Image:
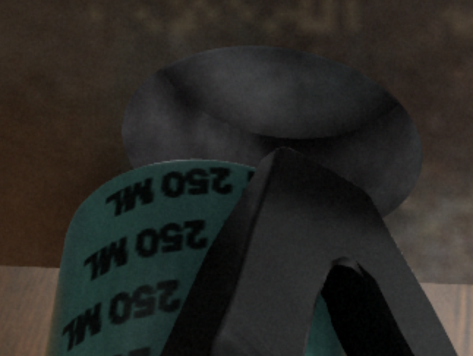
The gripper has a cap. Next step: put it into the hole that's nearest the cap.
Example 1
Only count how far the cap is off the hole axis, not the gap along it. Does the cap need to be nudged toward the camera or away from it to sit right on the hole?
Toward it
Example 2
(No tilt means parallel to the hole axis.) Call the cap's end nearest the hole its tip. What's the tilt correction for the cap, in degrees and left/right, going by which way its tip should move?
4° right
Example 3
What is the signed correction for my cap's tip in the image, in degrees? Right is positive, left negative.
4°
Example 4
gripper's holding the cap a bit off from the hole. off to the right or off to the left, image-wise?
to the left
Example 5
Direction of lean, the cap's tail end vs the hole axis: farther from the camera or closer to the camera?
closer
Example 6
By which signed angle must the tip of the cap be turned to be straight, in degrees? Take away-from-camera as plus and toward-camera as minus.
-7°
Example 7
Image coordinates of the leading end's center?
(207, 250)
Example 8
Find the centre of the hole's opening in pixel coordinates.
(269, 154)
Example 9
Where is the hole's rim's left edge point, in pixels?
(121, 129)
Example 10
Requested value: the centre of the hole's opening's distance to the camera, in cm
11.1 cm
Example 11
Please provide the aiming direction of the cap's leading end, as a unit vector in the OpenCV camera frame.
[0.06, -0.73, 0.68]
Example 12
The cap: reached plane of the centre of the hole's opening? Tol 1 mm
no
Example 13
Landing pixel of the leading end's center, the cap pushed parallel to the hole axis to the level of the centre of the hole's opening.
(215, 207)
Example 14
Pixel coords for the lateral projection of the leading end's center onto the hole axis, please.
(262, 199)
